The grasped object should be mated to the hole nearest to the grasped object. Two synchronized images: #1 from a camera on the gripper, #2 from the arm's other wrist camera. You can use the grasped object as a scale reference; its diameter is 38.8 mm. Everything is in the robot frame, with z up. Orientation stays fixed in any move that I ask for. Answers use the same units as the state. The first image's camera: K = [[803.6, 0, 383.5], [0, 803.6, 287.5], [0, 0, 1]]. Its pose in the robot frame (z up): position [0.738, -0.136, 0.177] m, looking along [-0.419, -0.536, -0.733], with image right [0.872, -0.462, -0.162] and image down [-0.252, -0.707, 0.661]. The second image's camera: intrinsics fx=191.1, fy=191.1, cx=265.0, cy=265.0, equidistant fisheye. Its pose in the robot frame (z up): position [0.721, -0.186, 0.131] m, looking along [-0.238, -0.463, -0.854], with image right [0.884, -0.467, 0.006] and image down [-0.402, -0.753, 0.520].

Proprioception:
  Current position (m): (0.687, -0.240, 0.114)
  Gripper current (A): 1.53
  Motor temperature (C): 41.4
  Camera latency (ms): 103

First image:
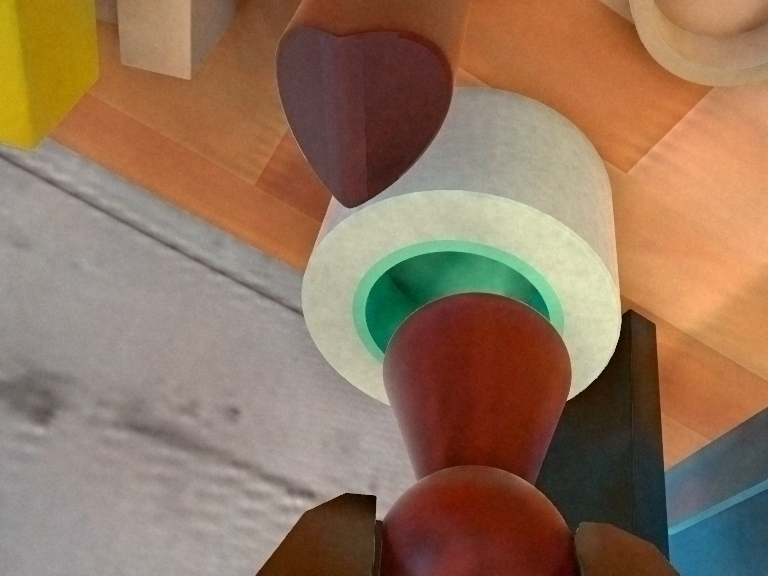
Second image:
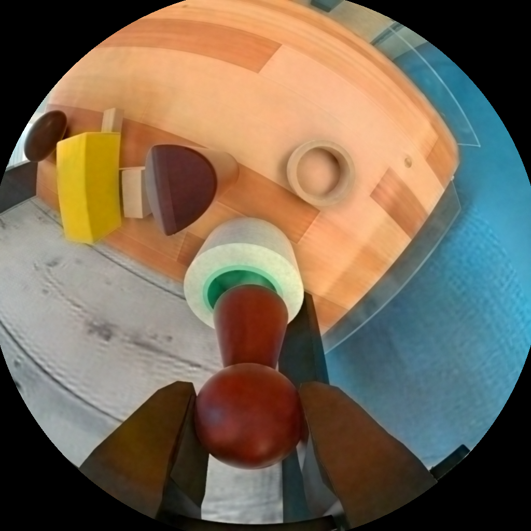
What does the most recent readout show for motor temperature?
41.4 C
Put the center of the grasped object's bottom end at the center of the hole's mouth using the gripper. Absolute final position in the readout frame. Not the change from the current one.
(0.682, -0.238, 0.099)
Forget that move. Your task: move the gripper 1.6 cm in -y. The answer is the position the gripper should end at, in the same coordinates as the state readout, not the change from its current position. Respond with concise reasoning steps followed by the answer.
Now at (0.687, -0.240, 0.114)
Move by (0.000, -0.016, 0.000)
x: 0.687 + 0.000 = 0.687
y: -0.240 - 0.016 = -0.256
z: 0.114 + 0.000 = 0.114
=> (0.687, -0.256, 0.114)
